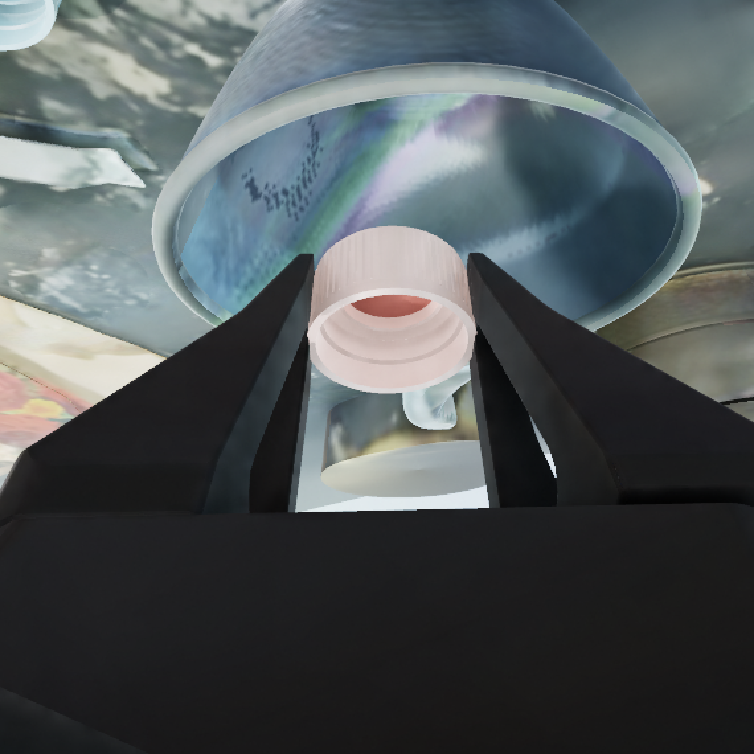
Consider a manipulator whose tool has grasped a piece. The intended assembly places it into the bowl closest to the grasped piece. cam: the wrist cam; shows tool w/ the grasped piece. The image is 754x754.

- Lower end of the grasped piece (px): (390, 275)
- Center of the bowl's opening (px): (429, 265)
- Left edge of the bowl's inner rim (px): (179, 279)
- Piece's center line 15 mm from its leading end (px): (392, 339)
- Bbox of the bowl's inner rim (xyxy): [171, 95, 684, 366]
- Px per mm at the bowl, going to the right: 4.8
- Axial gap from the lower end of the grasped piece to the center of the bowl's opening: 2.9 mm
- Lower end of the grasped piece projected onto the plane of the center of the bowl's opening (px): (389, 262)
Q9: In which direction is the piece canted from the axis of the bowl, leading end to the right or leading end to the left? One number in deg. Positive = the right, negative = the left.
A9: 0
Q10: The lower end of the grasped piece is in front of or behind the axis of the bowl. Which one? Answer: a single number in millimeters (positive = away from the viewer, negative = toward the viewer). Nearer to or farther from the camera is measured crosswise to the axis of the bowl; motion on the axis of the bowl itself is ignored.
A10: -2.0
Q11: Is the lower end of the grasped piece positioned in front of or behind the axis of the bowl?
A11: In front
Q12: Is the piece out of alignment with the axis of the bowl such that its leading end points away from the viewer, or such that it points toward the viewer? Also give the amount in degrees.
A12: Away, 11°
